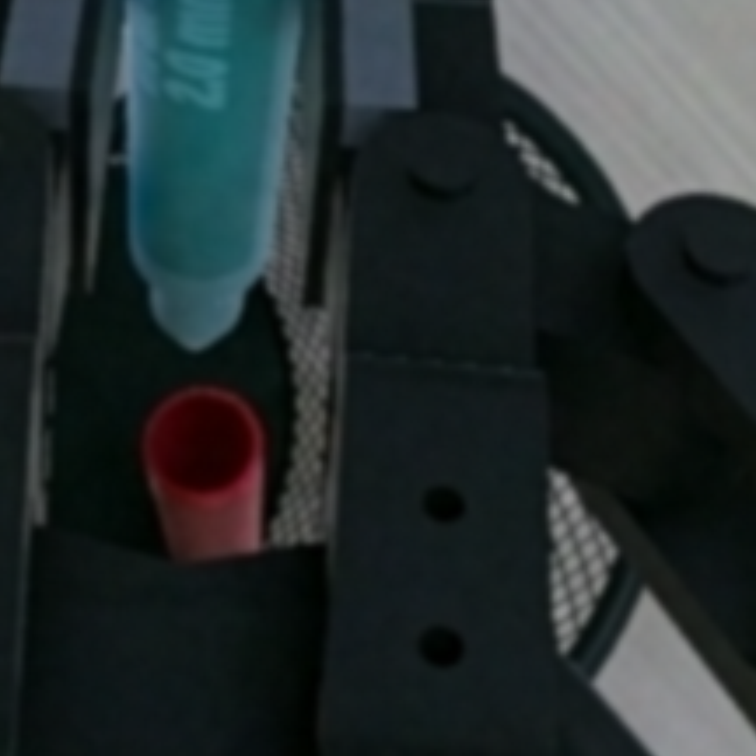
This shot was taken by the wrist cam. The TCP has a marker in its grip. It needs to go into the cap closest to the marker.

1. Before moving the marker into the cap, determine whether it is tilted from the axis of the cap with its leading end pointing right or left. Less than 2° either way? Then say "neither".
left
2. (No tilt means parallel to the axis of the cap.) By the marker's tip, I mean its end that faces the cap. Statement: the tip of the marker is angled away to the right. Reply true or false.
false
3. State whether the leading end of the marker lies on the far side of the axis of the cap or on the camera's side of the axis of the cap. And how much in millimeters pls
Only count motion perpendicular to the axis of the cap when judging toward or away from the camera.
2.4 mm to the far side
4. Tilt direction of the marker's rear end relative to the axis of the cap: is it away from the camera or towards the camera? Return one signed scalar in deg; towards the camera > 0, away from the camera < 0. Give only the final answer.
+5
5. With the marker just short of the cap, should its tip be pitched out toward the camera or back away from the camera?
Out toward the camera
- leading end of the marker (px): (194, 338)
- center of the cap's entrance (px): (202, 443)
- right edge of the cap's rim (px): (252, 437)
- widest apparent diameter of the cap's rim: 100 px
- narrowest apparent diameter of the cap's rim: 94 px
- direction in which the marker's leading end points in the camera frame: [-0.04, 0.48, 0.88]
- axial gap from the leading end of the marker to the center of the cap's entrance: 31.1 mm
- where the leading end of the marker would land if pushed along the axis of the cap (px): (204, 427)
